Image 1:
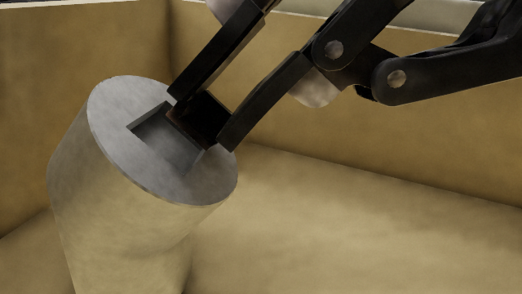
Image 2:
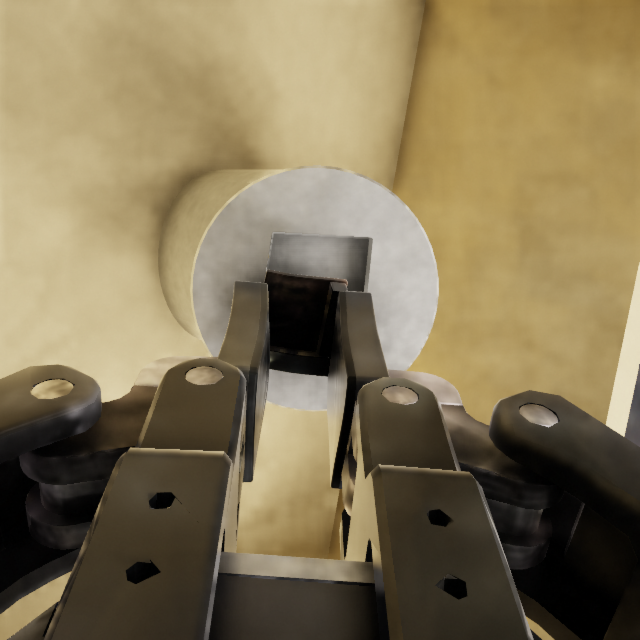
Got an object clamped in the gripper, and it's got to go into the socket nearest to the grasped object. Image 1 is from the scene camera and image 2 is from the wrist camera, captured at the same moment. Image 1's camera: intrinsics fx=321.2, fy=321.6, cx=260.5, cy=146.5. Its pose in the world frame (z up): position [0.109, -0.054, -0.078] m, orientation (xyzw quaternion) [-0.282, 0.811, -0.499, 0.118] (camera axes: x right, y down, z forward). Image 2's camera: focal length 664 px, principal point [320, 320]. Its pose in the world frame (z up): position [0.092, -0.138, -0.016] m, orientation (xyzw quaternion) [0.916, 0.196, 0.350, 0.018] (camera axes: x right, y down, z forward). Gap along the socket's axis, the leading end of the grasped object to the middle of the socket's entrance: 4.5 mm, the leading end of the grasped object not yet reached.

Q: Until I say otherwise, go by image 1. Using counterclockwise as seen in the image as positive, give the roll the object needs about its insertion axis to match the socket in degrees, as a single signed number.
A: 5
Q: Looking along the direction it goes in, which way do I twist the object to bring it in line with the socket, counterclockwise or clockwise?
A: Twist it 5° counterclockwise.
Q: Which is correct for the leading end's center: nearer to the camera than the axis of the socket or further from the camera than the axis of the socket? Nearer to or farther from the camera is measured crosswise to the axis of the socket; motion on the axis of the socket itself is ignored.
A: further
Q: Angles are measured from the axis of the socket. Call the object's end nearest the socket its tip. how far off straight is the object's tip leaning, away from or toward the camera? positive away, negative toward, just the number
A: -12°
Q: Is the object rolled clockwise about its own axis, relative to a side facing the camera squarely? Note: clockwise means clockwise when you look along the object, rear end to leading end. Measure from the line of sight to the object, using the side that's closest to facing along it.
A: yes
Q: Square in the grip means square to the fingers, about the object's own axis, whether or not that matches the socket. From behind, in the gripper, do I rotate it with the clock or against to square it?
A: against
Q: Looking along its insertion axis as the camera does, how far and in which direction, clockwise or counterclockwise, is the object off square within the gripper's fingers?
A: It's 5° clockwise off square in the fingers.
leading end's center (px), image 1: [196, 128]
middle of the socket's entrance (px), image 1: [174, 135]
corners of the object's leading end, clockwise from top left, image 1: [164, 114], [187, 107], [222, 139], [207, 153]
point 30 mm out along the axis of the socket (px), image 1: [230, 70]
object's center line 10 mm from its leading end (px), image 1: [215, 106]
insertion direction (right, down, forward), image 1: [-0.66, 0.61, 0.44]
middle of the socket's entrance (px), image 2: [315, 293]
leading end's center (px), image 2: [297, 318]
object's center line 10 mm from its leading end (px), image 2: [298, 338]
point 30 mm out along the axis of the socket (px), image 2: [322, 319]
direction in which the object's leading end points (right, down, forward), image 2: [-0.05, -0.40, 0.92]
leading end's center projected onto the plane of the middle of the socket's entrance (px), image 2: [297, 314]
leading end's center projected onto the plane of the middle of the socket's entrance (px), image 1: [189, 136]
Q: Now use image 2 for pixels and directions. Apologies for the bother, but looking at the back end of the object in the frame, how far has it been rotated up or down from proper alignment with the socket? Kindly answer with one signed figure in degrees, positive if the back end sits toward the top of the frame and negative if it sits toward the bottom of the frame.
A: -12°
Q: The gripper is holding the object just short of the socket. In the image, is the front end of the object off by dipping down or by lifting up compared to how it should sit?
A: up
